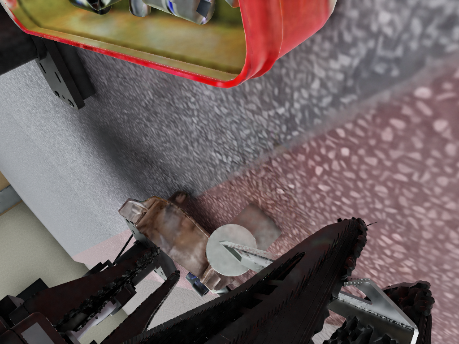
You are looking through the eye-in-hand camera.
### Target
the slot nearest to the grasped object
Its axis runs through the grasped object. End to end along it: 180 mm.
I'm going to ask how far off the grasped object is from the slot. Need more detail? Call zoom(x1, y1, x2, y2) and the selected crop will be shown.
zoom(170, 200, 270, 300)
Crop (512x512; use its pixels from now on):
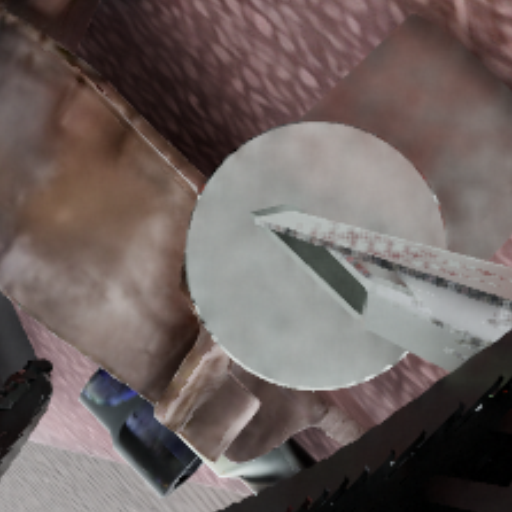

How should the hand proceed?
Swing the grasped object's tail end 13 degrees left and 4 degrees up in the image, pivoting on its leading end. Shift the grasped object 2.2 mm left and 1.5 mm up in the image. Then push it straight in.

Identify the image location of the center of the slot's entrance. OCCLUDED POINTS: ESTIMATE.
[316, 252]

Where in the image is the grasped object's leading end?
[322, 261]

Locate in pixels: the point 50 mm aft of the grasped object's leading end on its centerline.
[405, 293]

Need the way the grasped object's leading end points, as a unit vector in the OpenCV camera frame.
[-0.17, 0.14, 0.97]

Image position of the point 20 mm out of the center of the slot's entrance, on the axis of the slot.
[309, 250]

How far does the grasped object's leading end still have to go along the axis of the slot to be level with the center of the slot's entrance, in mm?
Hard to tell from nearly end-on: about 14 to 44 mm. A side view would settle it.

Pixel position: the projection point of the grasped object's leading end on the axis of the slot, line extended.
[306, 250]

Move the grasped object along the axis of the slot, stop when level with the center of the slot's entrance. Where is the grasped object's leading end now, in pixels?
[331, 263]

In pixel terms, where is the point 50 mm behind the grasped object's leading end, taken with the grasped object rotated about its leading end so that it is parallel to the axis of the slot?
[302, 257]

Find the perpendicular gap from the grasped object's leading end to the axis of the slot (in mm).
2.7 mm
